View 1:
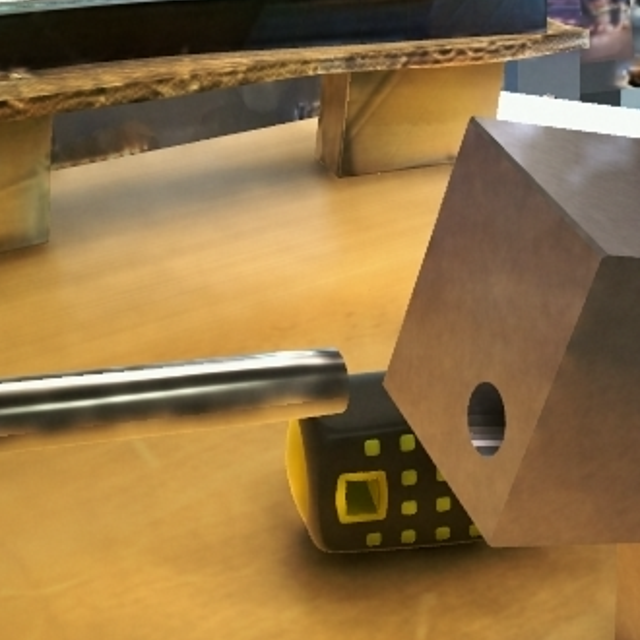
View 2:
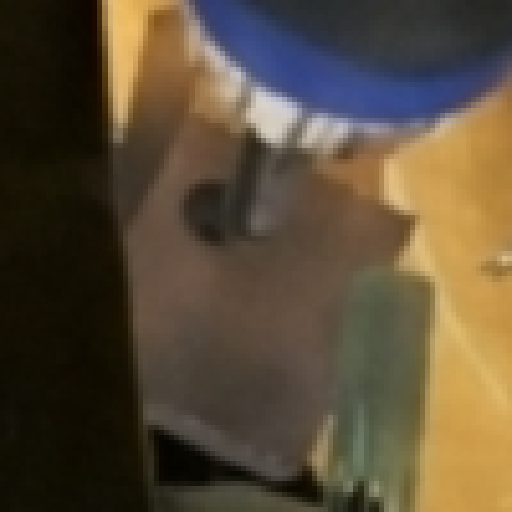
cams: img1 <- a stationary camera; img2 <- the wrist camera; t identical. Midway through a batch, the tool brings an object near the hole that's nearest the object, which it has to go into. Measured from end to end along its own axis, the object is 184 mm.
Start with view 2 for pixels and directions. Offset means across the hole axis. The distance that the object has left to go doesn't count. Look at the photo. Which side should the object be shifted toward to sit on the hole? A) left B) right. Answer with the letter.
A
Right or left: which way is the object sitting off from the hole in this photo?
right
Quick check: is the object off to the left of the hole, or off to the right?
It's off to the right.
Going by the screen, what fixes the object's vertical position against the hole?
Bring it higher
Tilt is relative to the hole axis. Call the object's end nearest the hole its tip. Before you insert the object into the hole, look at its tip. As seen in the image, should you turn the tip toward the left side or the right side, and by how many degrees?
The right side, 3 degrees
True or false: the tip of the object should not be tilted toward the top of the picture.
False
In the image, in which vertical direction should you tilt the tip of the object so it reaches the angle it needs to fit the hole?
Up
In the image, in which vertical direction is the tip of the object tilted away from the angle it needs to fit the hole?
Down
